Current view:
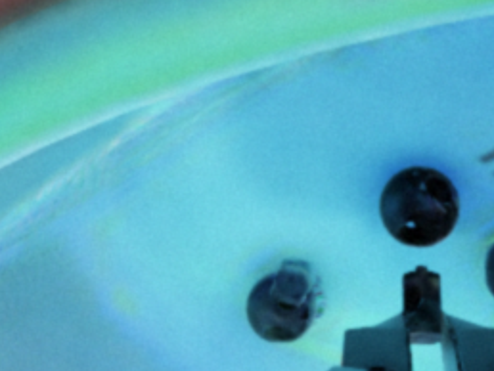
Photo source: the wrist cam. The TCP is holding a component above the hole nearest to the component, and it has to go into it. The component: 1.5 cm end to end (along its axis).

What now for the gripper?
Tilt the component's rear end 12° toward the viewer, pivoting on its leading end. Shift the component 1.6 mm toward the viewer. Then guide it straight in.
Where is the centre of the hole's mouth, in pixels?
(419, 233)
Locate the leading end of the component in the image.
(421, 267)
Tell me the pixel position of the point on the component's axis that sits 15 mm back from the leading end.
(423, 336)
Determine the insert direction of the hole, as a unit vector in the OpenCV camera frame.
[0.03, -0.71, 0.70]
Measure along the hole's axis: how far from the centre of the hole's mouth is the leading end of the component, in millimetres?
7.7 mm
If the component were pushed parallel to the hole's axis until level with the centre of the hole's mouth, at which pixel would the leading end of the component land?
(420, 237)
